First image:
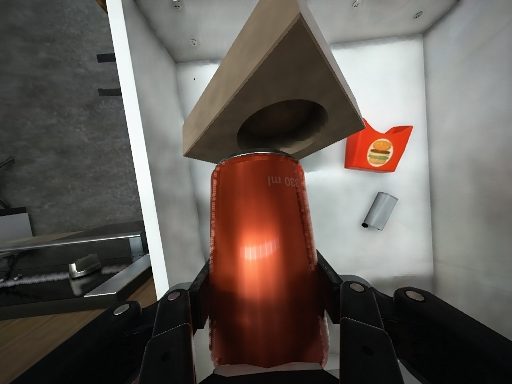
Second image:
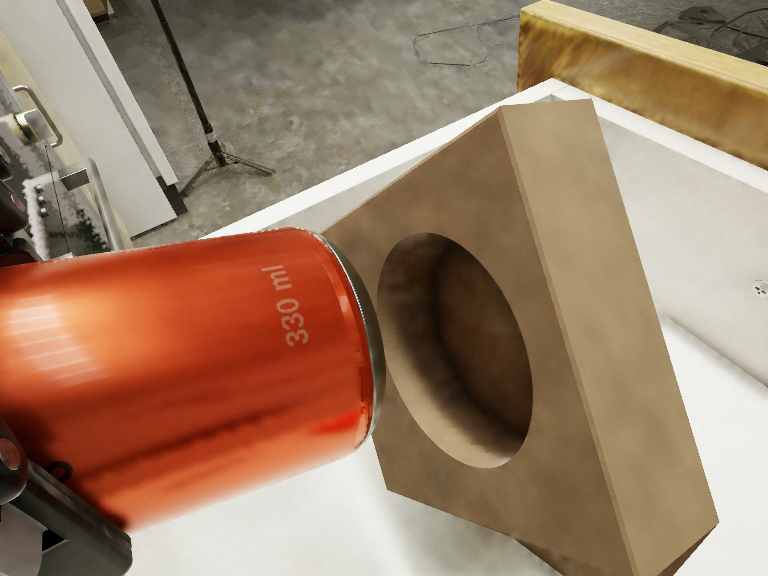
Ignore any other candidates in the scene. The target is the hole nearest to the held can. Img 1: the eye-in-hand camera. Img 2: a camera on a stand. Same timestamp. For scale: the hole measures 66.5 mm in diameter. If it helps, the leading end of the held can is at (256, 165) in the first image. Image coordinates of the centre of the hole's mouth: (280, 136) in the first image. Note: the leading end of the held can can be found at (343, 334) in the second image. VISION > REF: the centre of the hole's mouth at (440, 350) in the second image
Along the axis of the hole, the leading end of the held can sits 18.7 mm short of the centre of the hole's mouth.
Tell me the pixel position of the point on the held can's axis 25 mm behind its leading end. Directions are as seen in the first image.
(258, 198)
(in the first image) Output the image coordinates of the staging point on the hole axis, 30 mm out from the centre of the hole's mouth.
(288, 173)
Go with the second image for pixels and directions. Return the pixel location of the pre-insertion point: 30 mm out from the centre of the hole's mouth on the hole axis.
(345, 385)
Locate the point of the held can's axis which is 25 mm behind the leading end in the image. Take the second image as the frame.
(258, 355)
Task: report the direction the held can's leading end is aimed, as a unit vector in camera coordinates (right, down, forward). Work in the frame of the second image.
[0.87, -0.19, 0.45]
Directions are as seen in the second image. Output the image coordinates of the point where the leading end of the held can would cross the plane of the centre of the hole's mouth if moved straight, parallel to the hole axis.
(396, 317)
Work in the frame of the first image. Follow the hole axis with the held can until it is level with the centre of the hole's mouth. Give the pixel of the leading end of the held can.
(253, 144)
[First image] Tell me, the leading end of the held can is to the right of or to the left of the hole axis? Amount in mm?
left, 21.7 mm
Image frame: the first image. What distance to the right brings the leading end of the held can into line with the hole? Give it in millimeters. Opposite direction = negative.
21.7
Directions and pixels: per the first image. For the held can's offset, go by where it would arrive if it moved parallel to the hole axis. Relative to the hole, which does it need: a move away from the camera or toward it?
toward
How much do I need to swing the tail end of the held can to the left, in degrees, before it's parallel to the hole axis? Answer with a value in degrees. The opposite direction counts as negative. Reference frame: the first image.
-4
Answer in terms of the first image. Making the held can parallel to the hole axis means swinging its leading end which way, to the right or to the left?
left
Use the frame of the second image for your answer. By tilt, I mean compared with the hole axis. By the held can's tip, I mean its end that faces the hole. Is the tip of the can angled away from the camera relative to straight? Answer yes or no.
no
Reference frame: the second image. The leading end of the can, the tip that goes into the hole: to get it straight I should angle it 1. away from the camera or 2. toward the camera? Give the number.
1
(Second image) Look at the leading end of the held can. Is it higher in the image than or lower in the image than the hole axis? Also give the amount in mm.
higher, 13.1 mm
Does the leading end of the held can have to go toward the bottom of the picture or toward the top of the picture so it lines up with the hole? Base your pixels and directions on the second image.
down
